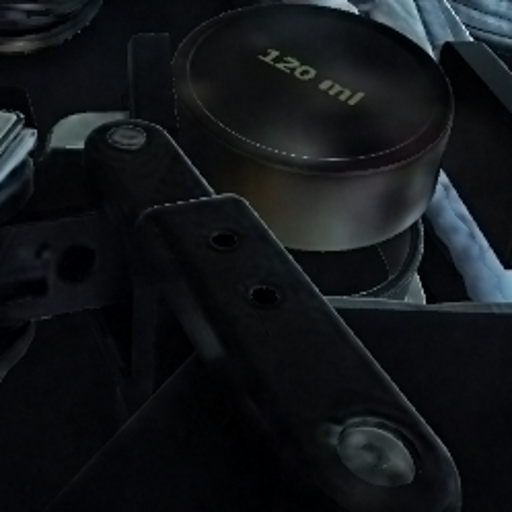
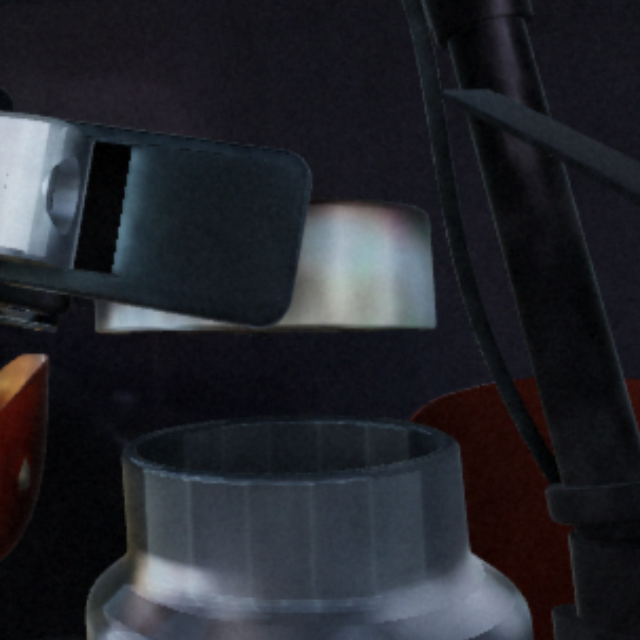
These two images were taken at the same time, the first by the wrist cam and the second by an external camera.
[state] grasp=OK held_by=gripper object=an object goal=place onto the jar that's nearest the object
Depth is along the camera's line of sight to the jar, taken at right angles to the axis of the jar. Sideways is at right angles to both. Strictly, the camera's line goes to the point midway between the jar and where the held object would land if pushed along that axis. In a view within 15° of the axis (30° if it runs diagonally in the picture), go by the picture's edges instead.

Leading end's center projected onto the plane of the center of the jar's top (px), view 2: (267, 434)
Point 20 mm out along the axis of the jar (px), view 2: (270, 297)
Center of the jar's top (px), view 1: (304, 203)

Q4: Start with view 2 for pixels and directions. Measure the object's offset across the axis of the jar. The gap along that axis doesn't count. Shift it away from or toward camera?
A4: Toward

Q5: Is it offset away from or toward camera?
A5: Away

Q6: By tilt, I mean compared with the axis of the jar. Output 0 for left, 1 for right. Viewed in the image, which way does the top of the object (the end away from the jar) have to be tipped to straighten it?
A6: 0

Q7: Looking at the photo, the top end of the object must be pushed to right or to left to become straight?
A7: left
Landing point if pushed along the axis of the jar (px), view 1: (282, 208)
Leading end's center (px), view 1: (299, 149)

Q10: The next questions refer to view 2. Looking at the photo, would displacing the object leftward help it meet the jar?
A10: No

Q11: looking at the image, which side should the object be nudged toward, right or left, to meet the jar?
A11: right
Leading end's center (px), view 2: (259, 331)

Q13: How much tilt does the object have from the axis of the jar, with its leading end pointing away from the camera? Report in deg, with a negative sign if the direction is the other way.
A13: -4
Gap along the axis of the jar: 15.0 mm
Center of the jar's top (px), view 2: (282, 438)
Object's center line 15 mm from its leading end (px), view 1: (309, 82)
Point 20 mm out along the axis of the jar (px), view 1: (326, 123)
